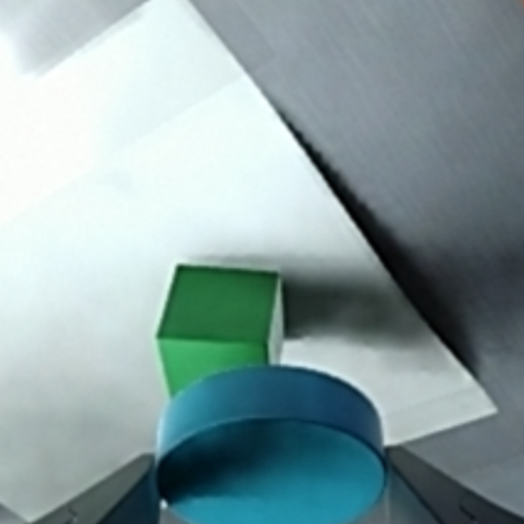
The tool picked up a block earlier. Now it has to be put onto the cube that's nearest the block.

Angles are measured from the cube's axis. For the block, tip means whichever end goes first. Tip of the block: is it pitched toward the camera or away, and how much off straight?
Away, 2°
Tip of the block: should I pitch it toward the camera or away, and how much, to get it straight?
Toward, 2°
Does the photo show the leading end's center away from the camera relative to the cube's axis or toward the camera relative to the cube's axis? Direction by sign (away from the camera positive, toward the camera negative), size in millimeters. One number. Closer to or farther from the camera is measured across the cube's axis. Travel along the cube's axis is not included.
0.2
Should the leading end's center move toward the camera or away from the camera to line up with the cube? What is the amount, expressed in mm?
0.2 mm toward
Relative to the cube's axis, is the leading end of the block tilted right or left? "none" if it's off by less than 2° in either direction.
left
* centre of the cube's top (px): (215, 378)
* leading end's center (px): (270, 434)
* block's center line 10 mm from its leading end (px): (270, 470)
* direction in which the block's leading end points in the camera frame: [0.02, -0.66, 0.75]
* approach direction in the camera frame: [0.14, -0.67, 0.73]
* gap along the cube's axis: 13.4 mm
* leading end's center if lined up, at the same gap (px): (206, 423)
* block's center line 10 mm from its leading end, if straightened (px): (265, 471)
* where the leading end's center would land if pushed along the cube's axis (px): (277, 389)
